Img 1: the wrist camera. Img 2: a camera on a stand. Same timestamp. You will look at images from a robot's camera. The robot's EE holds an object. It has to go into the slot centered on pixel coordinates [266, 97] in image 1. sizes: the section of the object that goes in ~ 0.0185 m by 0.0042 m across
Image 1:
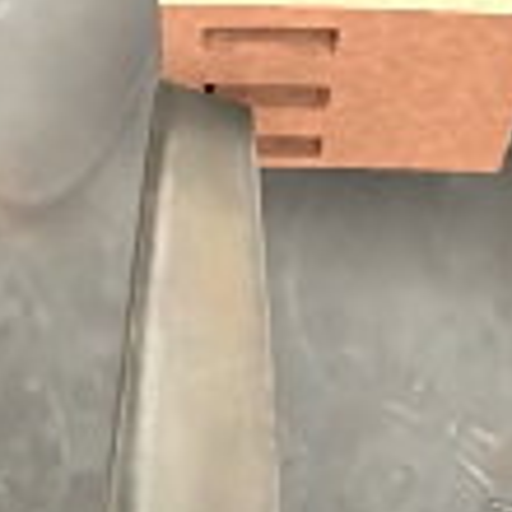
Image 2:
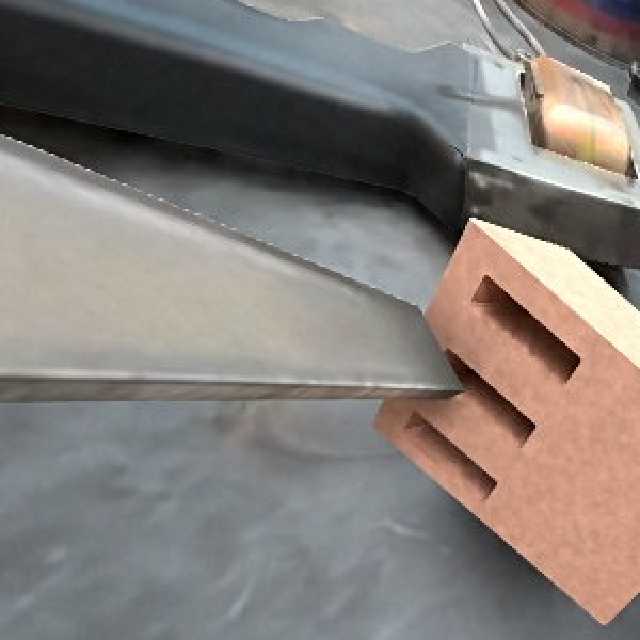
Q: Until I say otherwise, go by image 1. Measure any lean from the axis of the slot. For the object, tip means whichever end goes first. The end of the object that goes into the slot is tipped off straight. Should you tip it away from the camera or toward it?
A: toward

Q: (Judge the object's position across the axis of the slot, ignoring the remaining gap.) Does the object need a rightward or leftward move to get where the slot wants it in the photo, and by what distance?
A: Rightward, 10.7 mm

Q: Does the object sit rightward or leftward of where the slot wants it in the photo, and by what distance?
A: Leftward, 10.7 mm

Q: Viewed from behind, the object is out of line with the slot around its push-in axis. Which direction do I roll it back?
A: Counterclockwise

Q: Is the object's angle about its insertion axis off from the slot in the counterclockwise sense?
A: No.

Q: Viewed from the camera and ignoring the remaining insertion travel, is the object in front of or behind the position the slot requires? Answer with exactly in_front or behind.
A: in_front

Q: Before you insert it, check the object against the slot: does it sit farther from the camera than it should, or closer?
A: Closer
